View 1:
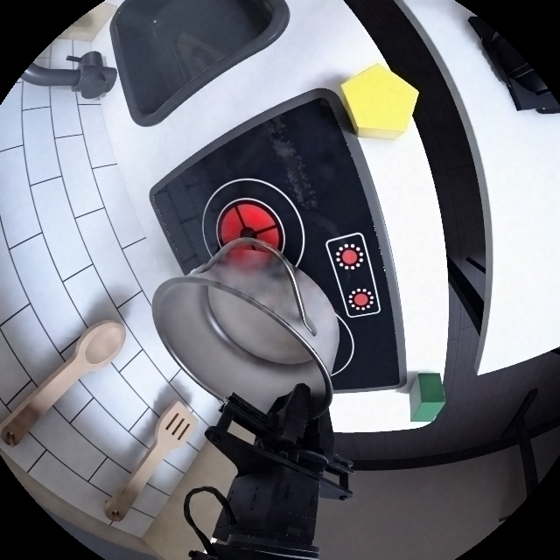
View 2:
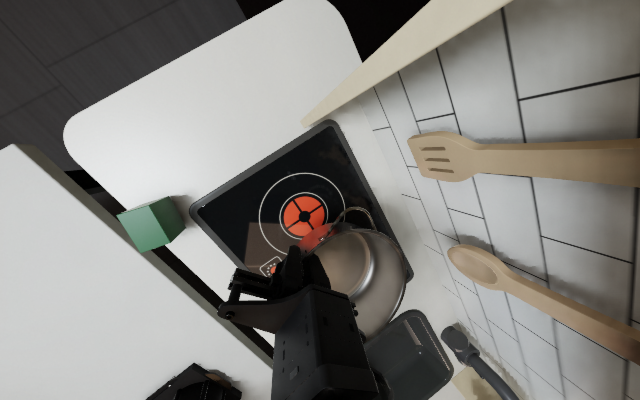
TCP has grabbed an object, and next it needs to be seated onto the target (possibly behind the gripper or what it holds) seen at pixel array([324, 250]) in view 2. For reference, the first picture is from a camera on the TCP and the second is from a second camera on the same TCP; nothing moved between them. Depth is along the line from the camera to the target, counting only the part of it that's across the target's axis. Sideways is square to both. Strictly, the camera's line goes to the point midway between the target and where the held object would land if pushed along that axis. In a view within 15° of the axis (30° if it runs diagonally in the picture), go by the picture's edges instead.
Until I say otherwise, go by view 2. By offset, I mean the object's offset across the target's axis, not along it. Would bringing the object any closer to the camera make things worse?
No

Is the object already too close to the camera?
No

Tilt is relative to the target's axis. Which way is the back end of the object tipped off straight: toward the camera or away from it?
The back end is tipped toward the camera.

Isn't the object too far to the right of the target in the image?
No

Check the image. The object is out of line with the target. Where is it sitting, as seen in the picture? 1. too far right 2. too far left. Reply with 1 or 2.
2

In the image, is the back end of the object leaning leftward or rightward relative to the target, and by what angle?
Rightward, 4°
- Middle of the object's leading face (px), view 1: (265, 316)
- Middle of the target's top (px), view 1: (279, 295)
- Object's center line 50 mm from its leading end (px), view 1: (229, 367)
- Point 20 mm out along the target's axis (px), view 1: (271, 308)
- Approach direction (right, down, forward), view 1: [0.32, -0.45, 0.83]
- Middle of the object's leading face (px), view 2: (332, 265)
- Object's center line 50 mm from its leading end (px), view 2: (352, 291)
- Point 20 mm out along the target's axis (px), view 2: (329, 257)
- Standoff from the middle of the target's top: 34 mm
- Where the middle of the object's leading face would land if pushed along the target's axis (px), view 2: (324, 252)
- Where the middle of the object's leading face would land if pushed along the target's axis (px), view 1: (280, 292)
